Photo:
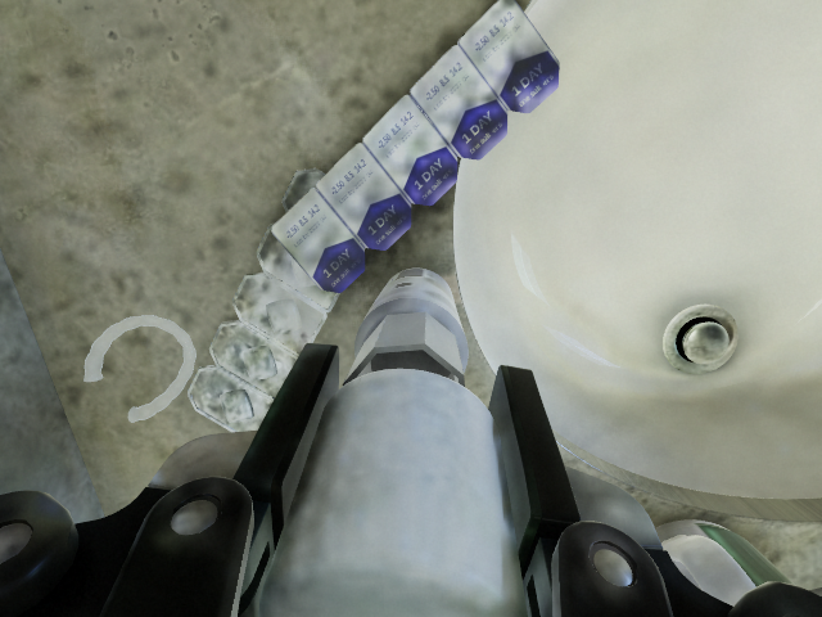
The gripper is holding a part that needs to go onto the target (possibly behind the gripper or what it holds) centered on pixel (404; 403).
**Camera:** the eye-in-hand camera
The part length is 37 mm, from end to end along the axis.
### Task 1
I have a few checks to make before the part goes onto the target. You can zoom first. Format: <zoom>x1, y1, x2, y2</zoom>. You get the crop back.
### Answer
<zoom>220, 147, 690, 617</zoom>
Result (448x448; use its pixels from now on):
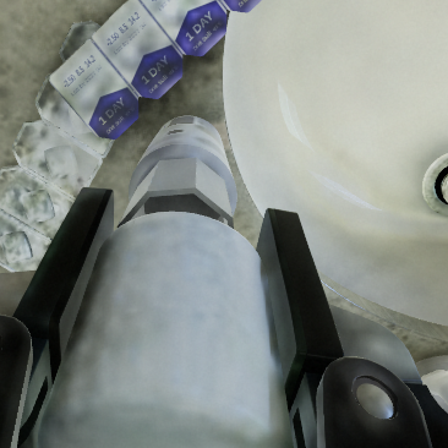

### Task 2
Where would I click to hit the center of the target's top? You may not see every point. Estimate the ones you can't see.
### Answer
(176, 244)

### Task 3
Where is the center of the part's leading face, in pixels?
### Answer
(180, 274)

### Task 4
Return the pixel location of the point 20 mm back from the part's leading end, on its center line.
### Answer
(170, 361)

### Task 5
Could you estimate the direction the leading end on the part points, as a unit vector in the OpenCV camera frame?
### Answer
[0.08, -0.45, 0.89]

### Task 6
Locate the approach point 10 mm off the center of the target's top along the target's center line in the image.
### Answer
(174, 264)

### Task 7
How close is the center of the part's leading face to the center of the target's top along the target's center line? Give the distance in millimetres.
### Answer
13.4 mm

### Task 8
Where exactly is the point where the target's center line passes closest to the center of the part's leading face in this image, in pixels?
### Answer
(172, 272)

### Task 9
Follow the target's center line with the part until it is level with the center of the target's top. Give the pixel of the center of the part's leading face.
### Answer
(183, 246)

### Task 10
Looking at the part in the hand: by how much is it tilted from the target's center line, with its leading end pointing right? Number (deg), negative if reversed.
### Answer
+1

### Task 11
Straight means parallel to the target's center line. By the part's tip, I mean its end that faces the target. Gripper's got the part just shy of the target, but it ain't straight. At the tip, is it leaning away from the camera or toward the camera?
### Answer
Toward

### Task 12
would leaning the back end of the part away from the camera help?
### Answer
no

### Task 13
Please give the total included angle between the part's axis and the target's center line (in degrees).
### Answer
15
